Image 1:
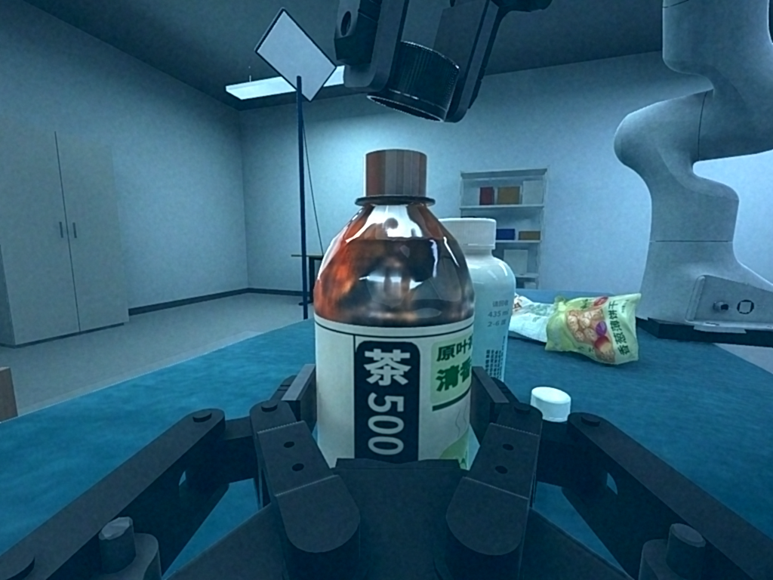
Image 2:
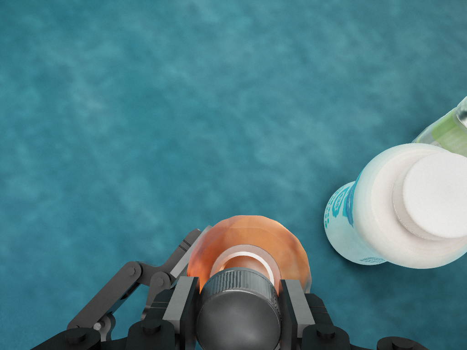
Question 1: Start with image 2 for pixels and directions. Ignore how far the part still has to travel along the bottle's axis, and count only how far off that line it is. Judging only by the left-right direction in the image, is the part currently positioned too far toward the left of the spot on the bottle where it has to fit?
Yes
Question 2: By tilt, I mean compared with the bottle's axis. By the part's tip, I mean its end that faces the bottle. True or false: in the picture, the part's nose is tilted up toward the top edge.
True
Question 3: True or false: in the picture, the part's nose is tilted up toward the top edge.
True
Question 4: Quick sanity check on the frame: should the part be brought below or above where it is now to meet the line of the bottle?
Above
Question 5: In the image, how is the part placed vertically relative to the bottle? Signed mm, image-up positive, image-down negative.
-6.9 mm
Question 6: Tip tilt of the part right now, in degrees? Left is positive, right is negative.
+2°
